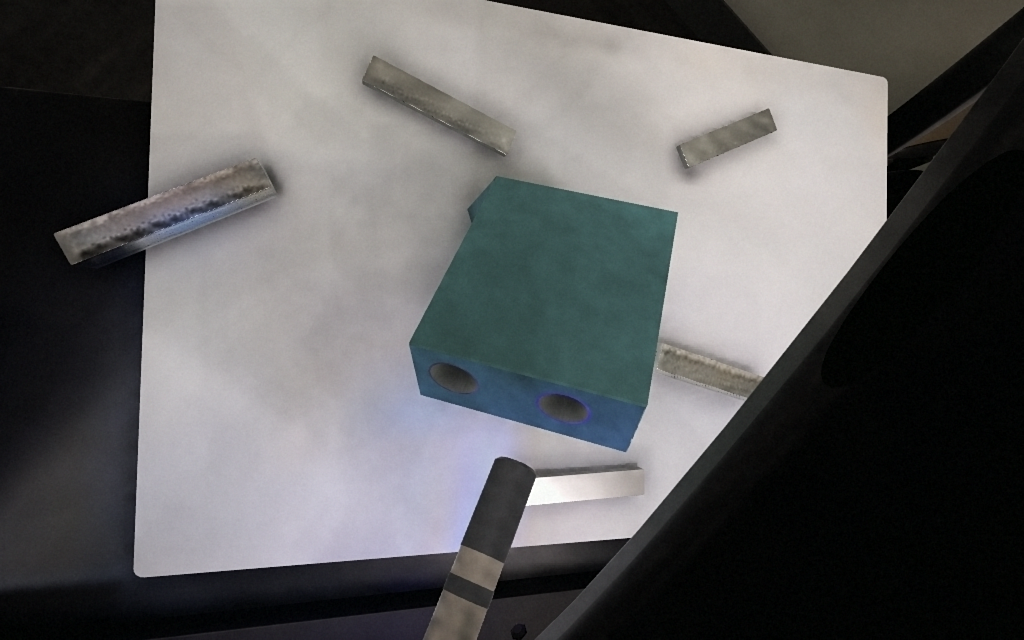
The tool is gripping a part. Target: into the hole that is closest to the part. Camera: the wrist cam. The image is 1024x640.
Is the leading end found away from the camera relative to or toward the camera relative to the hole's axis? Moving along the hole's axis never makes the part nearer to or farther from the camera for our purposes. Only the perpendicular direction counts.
Away

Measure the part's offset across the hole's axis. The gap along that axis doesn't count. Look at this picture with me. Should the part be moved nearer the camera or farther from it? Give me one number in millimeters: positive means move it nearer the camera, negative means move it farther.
+1.8 mm

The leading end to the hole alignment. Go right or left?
Right

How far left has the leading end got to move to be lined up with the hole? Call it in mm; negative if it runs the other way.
-6.1

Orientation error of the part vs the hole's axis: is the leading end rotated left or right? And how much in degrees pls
Right, 4 degrees

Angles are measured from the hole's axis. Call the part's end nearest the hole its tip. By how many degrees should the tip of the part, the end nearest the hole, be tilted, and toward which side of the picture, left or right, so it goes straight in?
4° to the left

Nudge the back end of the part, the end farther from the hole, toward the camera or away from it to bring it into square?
Toward the camera

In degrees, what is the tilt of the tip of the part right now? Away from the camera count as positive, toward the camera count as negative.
-11°

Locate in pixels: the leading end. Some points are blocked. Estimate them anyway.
[516, 464]

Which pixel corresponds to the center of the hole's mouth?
[563, 408]

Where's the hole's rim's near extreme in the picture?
[567, 396]

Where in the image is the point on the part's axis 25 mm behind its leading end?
[467, 592]

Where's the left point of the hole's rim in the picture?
[538, 401]

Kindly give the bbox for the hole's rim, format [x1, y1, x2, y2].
[538, 394, 588, 422]

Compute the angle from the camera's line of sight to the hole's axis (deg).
60 degrees

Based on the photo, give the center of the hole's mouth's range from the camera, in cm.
11.7 cm

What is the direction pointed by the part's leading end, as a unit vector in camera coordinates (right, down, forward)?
[0.37, -0.82, 0.43]

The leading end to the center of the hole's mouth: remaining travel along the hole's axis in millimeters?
14.7 mm

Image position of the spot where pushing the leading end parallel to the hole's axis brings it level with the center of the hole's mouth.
[535, 404]

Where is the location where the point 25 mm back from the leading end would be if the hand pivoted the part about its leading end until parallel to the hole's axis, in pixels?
[476, 593]
